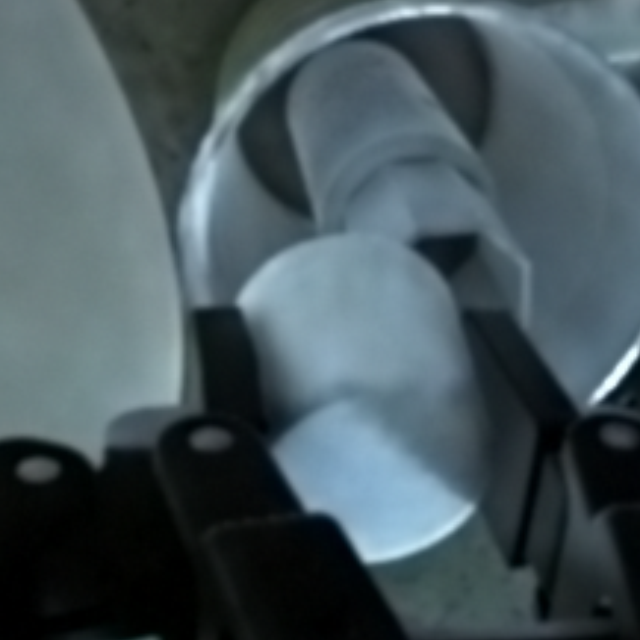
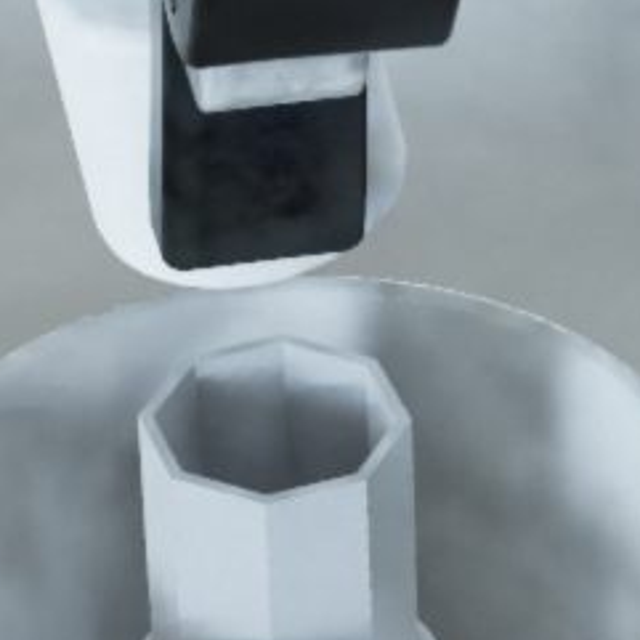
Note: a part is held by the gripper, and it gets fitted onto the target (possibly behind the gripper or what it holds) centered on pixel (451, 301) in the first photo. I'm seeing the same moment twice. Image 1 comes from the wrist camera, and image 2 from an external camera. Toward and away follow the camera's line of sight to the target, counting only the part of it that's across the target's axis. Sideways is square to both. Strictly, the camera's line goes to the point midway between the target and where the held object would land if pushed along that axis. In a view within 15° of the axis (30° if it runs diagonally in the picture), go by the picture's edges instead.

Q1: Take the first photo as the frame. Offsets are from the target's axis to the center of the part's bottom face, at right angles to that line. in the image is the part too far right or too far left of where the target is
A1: too far left

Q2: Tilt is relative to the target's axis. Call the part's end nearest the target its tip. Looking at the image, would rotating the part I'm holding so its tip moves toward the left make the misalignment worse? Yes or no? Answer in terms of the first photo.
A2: No

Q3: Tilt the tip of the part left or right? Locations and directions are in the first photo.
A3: Left

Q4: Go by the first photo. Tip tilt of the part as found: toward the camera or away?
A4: As found, the tip is tilted 9° toward the camera.

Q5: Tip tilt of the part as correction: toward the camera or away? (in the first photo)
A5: As correction, the tip should be tilted 9° away from the camera.

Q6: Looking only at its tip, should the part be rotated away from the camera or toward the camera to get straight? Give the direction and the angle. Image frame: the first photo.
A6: Away from the camera, 9°

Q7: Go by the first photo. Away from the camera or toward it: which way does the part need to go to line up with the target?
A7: away

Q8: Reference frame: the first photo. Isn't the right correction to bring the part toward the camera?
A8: No

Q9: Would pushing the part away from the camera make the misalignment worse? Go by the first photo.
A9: No
